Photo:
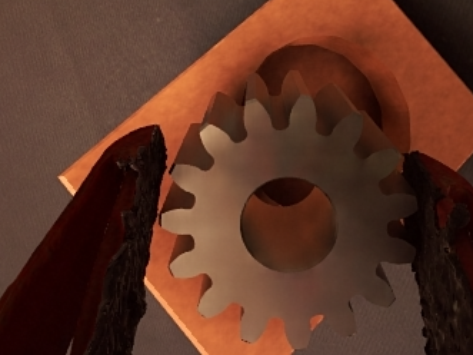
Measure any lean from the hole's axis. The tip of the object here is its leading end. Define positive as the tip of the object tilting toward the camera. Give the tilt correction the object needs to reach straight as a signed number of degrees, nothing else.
11

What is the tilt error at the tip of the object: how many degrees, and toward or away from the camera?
11° away from the camera

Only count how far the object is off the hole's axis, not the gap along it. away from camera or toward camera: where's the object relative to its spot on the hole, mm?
toward camera, 13 mm

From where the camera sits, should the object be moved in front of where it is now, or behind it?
behind

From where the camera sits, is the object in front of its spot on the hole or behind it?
in front

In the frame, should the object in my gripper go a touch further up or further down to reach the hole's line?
up

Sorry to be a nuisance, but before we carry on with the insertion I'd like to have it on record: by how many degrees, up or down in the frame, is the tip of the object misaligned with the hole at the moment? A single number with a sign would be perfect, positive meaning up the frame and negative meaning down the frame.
+17°
